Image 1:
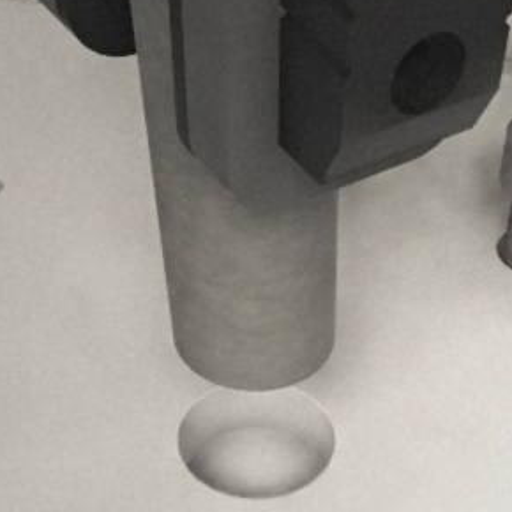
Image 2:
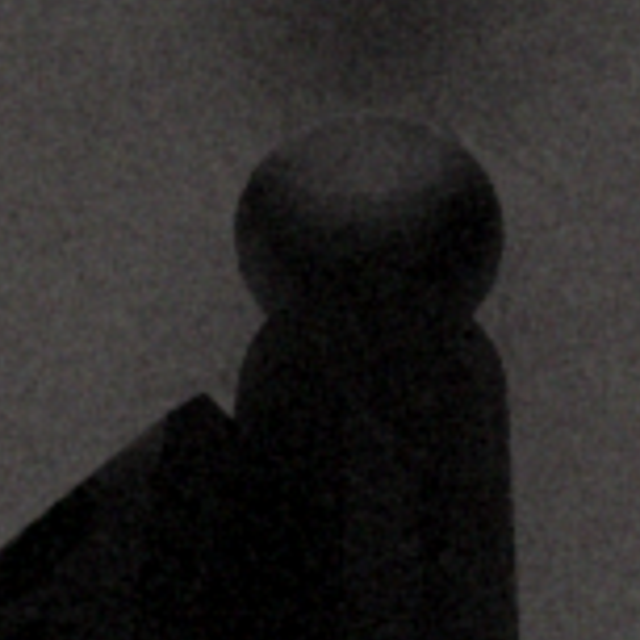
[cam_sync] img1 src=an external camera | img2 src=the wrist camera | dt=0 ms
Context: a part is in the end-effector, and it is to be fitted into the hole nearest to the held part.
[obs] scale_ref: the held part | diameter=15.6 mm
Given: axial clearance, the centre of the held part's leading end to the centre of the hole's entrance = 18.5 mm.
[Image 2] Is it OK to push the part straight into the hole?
Not yet. Shift the part 0.16 cm to the near side. Then push it straight in.
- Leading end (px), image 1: [255, 335]
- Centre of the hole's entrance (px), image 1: [257, 436]
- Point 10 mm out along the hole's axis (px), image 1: [256, 378]
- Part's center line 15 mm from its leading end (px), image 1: [250, 224]
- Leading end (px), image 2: [372, 395]
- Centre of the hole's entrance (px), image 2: [369, 236]
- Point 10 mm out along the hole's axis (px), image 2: [368, 305]
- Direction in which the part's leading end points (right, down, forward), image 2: [0.05, -0.35, 0.93]
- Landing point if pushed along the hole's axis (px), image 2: [373, 259]
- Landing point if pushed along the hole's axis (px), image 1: [258, 448]
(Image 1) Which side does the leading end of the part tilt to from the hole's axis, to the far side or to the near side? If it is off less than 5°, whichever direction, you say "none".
none
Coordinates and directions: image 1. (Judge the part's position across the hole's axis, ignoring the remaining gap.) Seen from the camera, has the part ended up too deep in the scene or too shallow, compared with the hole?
Too shallow
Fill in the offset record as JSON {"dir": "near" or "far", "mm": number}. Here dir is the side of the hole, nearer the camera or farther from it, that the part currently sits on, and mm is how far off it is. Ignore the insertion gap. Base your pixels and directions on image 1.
{"dir": "near", "mm": 1.6}
